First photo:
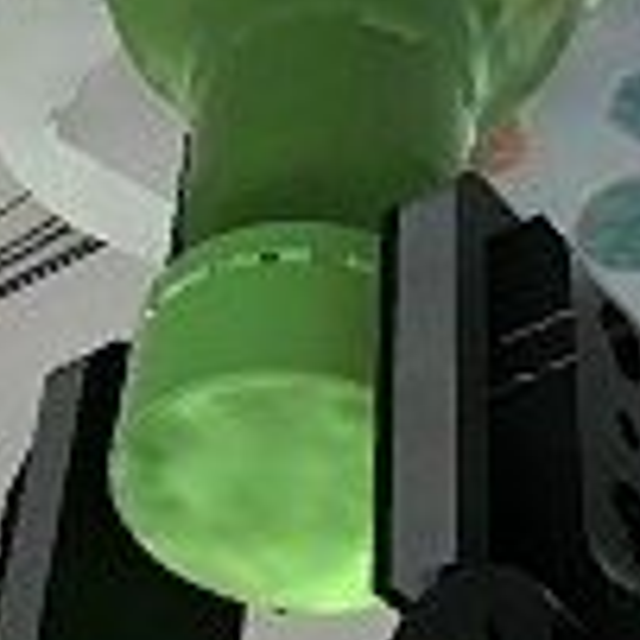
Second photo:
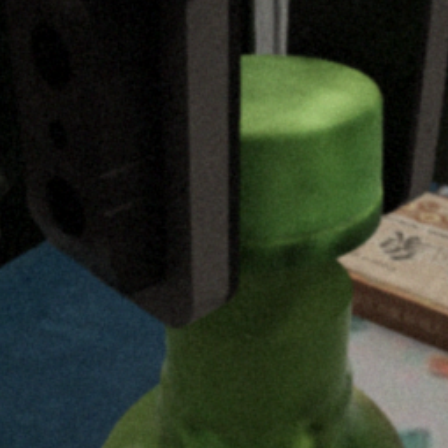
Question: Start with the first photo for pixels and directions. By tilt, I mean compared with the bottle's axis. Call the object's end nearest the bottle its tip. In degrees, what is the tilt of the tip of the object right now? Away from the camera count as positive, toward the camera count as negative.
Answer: +3°

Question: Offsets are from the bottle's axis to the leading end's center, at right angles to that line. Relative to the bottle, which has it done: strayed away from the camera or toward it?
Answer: away

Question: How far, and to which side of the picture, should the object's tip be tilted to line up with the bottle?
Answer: 2° to the left

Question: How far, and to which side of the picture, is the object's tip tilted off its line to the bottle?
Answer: 2° to the right
